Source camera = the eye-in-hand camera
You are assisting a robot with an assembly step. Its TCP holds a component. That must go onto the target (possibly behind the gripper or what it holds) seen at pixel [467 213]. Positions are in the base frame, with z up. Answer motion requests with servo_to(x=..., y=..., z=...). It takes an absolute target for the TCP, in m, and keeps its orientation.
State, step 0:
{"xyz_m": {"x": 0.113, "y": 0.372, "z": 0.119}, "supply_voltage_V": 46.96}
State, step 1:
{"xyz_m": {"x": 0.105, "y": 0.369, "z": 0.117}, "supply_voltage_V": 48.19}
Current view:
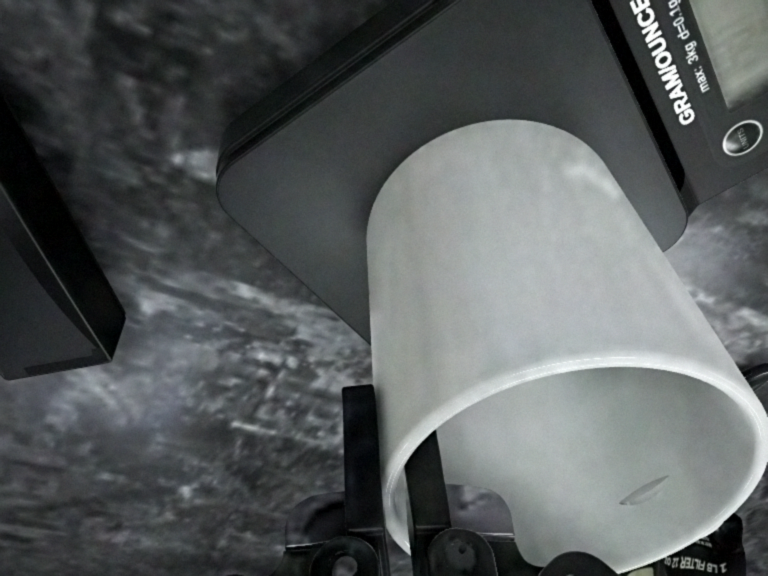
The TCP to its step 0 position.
servo_to(x=0.113, y=0.372, z=0.119)
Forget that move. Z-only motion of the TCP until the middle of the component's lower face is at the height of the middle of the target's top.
servo_to(x=0.105, y=0.369, z=0.099)
